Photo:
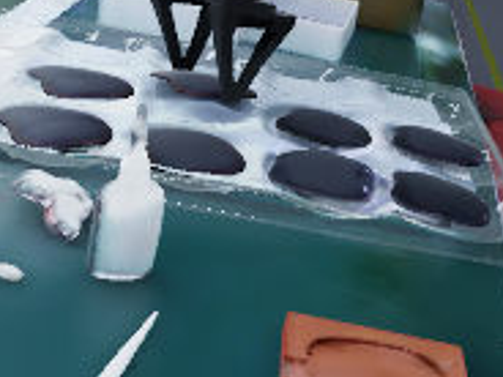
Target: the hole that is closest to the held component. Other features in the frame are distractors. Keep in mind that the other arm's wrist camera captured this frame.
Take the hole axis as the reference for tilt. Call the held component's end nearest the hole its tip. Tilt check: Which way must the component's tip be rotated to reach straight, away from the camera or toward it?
The tip must be rotated 8° away from the camera.
